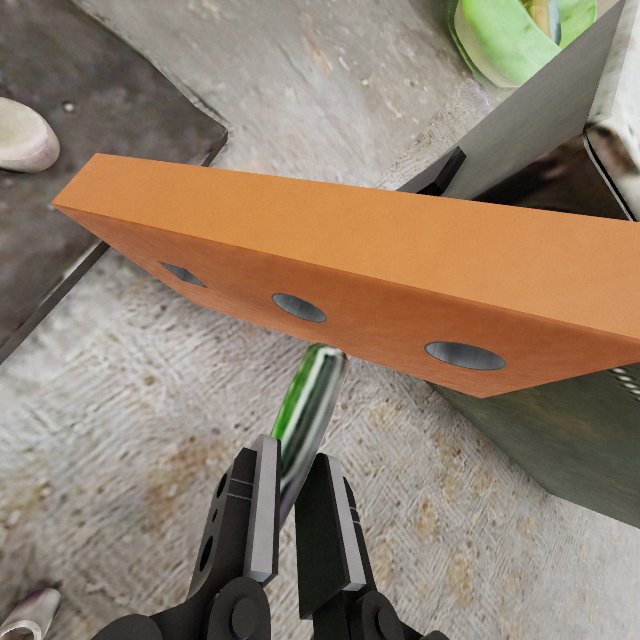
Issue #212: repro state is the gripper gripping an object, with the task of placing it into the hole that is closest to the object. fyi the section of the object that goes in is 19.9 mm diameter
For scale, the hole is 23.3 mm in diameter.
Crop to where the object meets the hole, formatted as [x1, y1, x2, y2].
[170, 200, 480, 510]
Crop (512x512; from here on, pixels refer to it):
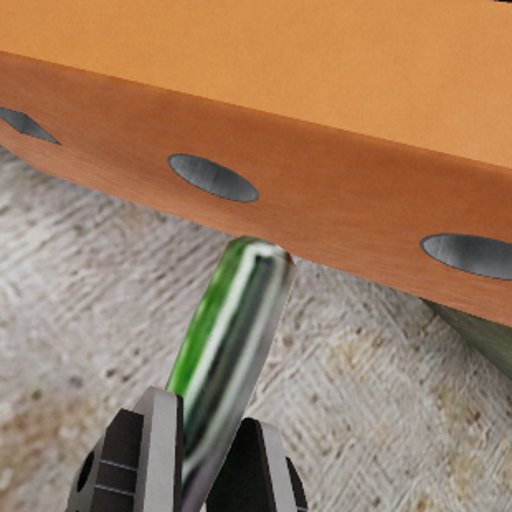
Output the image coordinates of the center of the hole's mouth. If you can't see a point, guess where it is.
(213, 179)
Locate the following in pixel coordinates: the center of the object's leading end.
(266, 246)
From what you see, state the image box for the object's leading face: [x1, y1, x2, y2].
[236, 232, 296, 259]
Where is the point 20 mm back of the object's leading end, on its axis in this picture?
(236, 320)
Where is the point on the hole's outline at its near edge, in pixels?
(214, 163)
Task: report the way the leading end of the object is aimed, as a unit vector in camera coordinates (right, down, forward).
[0.38, -0.88, 0.29]
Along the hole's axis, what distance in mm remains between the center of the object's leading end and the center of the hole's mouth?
10.0 mm
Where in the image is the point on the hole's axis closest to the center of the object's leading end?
(197, 214)
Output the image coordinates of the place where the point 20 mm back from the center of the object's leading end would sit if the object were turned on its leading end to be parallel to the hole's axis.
(238, 320)
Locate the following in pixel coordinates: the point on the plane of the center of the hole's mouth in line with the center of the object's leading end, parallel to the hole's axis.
(278, 212)
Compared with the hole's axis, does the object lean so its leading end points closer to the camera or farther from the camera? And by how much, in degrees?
0.8 degrees closer
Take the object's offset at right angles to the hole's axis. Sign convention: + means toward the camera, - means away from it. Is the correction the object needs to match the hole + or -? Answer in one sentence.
The correction is +.
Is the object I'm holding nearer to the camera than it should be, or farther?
It's farther than it should be.
